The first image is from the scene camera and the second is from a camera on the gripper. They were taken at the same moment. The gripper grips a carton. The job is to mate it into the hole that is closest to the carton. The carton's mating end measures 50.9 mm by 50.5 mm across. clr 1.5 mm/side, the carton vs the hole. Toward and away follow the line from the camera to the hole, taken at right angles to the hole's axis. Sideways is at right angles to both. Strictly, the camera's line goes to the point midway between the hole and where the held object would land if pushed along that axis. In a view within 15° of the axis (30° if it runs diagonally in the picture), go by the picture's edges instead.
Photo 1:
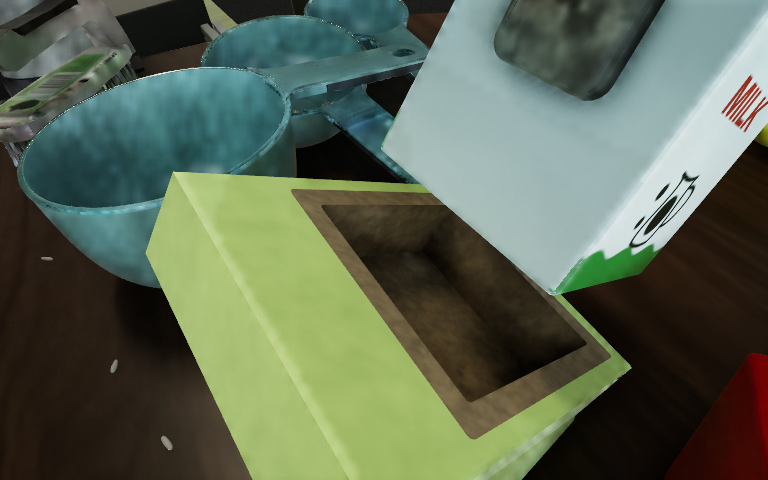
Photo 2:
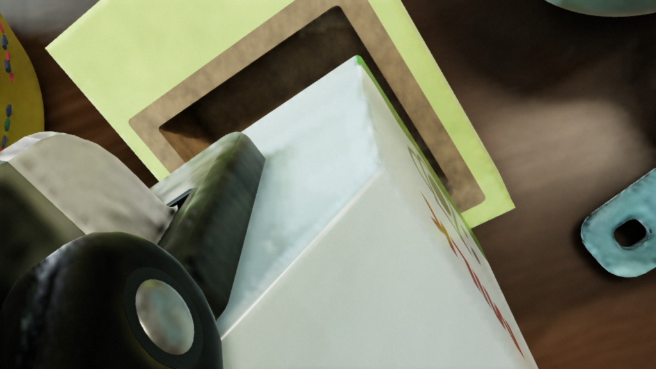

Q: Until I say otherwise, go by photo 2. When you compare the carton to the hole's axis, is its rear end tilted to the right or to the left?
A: Right
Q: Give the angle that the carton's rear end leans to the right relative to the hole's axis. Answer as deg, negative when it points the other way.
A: 5.1
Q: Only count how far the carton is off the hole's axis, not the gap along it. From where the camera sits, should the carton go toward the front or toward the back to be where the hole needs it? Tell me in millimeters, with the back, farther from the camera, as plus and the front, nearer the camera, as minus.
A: -2.9 mm
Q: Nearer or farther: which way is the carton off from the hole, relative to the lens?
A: Farther
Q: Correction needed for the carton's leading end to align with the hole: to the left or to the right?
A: Left
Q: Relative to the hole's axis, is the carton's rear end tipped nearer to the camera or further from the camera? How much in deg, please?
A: 3.5° nearer
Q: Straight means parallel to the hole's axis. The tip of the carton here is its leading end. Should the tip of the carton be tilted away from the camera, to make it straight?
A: No
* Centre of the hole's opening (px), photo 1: (460, 278)
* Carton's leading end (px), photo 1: (513, 215)
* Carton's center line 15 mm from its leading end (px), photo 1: (550, 159)
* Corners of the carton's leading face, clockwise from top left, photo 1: (376, 148), (491, 166), (638, 276), (552, 299)
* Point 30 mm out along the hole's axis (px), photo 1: (539, 179)
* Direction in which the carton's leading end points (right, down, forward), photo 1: [-0.43, 0.80, 0.42]
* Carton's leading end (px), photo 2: (322, 215)
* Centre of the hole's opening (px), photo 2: (306, 161)
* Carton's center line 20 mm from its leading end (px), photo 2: (319, 268)
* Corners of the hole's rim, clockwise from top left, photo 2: (156, 128), (338, 1), (457, 195), (282, 281)
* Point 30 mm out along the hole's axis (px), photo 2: (283, 224)
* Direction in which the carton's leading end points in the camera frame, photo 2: [0.01, -0.42, 0.91]
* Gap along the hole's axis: 17.8 mm
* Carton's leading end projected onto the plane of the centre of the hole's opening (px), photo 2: (330, 179)
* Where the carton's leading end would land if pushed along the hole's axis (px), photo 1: (471, 268)
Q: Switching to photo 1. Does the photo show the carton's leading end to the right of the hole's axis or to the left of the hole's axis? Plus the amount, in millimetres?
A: 0.6 mm right
